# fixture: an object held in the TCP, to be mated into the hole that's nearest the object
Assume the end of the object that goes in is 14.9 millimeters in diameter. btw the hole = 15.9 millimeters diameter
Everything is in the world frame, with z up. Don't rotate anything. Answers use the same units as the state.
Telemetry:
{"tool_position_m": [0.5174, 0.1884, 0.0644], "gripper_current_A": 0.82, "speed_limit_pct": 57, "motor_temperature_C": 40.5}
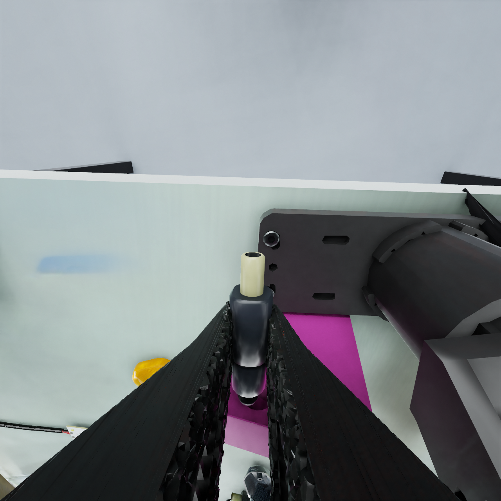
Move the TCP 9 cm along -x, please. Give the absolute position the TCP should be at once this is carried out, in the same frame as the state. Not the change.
[0.4274, 0.1884, 0.0644]
